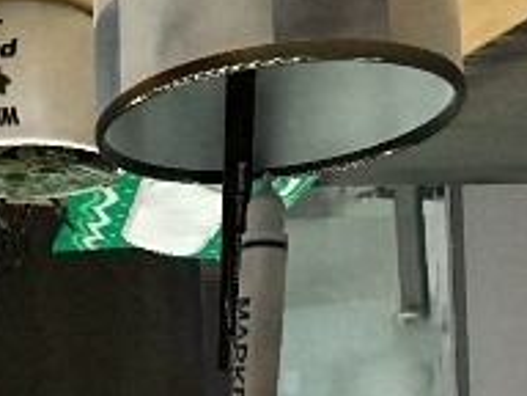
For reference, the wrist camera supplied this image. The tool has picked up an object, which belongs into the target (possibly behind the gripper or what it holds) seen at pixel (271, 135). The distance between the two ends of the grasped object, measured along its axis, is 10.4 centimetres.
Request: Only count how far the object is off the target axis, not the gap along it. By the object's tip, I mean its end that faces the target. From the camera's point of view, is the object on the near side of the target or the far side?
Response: The far side.
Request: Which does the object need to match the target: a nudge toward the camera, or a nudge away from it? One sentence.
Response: It needs a nudge toward the camera.
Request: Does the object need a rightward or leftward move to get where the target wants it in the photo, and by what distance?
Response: Rightward, 1.3 mm
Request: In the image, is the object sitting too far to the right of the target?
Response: No
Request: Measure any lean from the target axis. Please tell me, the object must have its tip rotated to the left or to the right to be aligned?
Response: To the left.
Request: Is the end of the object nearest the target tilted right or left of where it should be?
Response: right
